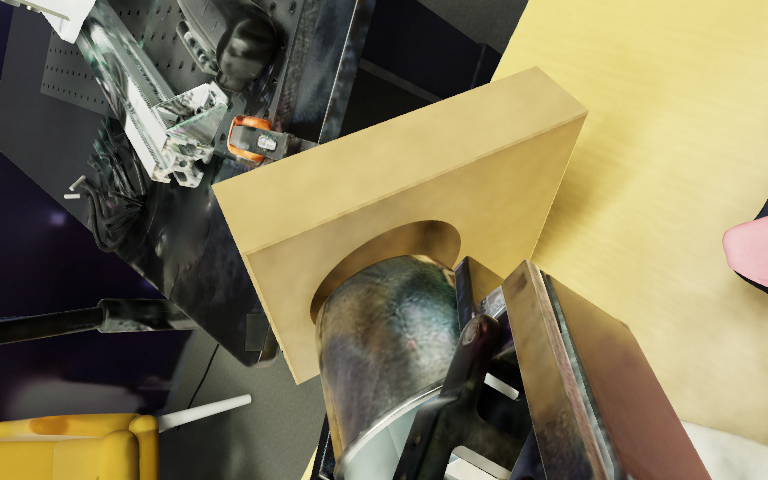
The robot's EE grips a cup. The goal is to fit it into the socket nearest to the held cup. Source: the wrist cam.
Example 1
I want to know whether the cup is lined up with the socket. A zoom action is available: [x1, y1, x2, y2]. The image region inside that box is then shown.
[200, 90, 540, 430]
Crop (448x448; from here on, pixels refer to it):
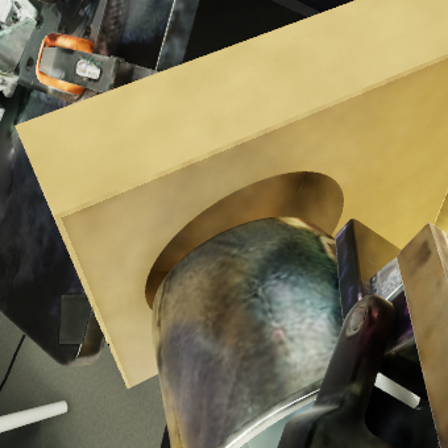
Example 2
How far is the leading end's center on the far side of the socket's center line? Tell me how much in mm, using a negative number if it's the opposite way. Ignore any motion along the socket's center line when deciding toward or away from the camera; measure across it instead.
1.3
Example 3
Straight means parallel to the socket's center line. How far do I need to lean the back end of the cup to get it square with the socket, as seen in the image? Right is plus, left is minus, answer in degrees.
4°
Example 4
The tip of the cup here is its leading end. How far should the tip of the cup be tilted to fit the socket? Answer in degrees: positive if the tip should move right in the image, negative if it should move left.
-4°
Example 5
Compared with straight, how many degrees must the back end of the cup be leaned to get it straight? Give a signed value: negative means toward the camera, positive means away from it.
+5°
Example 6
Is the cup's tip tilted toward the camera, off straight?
No.
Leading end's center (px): (241, 279)
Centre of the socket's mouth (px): (248, 252)
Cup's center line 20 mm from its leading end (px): (268, 333)
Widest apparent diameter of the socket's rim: 226 px
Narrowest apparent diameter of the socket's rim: 104 px
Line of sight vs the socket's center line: 63°
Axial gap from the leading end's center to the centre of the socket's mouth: 5.8 mm
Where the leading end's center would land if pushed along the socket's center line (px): (232, 264)
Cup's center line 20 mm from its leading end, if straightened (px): (274, 333)
